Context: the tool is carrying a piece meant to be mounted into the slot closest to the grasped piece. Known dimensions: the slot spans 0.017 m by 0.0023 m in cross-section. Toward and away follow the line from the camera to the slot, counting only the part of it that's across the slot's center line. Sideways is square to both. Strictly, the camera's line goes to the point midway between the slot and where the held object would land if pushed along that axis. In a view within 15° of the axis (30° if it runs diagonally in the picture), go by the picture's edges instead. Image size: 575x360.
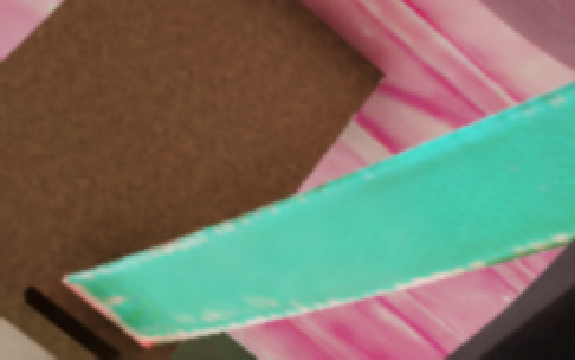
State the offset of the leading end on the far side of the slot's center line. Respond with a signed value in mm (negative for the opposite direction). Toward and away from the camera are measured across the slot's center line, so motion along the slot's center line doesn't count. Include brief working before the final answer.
Leading end at [105, 312], slot at [73, 328]
Gap along the axis ≈ 2.5 mm
Pushed straight in, it lands at [100, 315]
Its miss has a component of 29.2 px away from the camera
Scale that way ≈ 7.58 px/mm
Offset = 29.2 / 7.58 = 3.9 mm
Final answer: 3.9

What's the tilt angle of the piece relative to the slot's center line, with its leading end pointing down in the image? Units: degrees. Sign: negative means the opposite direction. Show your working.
Leading end at [105, 312]
50 mm back along its center line: [244, 259]
If it were straight, that would be at [239, 230]
The difference has a component of 27.6 px down in the image
At about 8.48 px/mm, that's 27.6 / 8.48 = 3.3 mm
Its back end leans asin(3.3 / 50) = 4° that way, so its leading end points up in the image
Final answer: -4

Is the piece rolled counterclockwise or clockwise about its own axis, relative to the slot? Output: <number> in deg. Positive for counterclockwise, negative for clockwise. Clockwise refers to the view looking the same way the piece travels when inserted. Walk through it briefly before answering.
Across its leading end, its midline runs from [64, 279] to [146, 344]
Matched to the slot, that would run from [64, 279] to [146, 344]
So it's rolled about 0°
Final answer: 0

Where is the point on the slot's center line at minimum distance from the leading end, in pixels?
[79, 325]

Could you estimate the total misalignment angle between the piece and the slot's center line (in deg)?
4°
